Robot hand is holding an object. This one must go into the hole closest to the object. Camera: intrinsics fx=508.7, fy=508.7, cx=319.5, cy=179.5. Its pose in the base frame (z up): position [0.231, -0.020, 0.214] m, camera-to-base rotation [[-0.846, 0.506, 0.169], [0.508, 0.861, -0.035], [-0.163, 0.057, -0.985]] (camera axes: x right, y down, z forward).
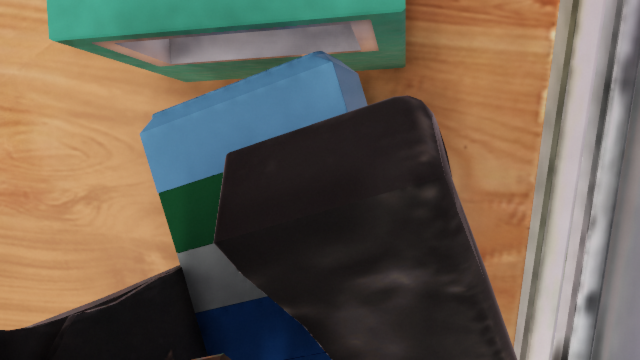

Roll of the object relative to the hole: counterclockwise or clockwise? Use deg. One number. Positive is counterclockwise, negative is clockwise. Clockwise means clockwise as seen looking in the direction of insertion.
8

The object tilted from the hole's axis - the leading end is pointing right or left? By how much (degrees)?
14 degrees left

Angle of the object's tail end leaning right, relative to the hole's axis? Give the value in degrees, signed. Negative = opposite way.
14

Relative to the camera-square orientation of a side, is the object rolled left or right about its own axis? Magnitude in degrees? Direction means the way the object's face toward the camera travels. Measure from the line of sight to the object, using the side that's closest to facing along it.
22 degrees left

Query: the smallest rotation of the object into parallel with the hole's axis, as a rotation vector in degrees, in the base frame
[0, 0, -15]

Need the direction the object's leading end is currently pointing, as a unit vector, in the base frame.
[-0.24, -0.97, 0.00]

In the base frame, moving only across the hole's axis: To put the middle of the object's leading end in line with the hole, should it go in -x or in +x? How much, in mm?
1.2 mm -x

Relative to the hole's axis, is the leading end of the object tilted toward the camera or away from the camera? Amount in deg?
4 degrees away

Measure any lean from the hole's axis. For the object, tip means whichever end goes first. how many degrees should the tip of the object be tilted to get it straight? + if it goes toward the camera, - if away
+4°

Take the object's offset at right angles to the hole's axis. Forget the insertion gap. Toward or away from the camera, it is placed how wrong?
Too far away from the camera

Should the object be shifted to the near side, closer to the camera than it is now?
Yes
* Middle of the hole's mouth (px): (246, 46)
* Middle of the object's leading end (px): (247, 88)
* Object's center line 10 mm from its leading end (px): (257, 118)
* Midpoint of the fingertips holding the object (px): (295, 228)
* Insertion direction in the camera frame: [-0.04, -1.00, -0.05]
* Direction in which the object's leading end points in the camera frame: [-0.29, -0.96, -0.01]
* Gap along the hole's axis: 12.0 mm
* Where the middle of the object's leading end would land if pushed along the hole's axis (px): (246, 49)
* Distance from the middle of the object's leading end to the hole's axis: 3.7 mm
